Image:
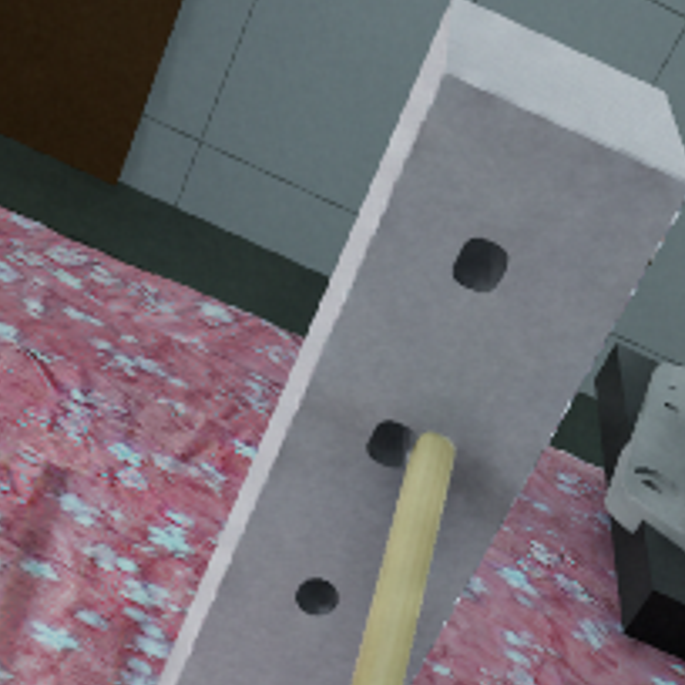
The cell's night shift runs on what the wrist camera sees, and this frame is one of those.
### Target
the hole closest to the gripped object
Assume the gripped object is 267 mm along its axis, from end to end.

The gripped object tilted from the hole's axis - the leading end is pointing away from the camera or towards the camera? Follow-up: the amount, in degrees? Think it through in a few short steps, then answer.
If it were straight, the gripped object would be seen about 24° from end-on
It's seen about 38° from end-on
Its tail end leans 38 - 24 = 14° away from the camera, so its leading end points towards the camera
So: 14° towards

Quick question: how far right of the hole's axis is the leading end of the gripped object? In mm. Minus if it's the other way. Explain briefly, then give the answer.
Leading end at (435, 443), hole at (392, 444)
Gap along the axis ≈ 3.2 mm
Pushed straight in, it lands at (435, 435)
Its miss has a component of 42.3 px right
Scale that way ≈ 6.0 px/mm
Offset = 42.3 / 6.0 = 7.0 mm
So: +7.0

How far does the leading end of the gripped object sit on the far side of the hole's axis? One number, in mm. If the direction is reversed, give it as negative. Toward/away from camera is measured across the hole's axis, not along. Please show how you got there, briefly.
Leading end at (435, 443), hole at (392, 444)
Gap along the axis ≈ 3.2 mm
Pushed straight in, it lands at (435, 435)
Its miss has a component of 11.8 px towards the camera
Scale that way ≈ 5.67 px/mm
Offset = 11.8 / 5.67 = 2.1 mm
So: -2.1

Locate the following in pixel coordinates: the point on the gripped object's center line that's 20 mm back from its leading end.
(415, 523)

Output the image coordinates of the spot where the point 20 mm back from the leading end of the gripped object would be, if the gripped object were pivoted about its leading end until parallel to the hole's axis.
(430, 497)
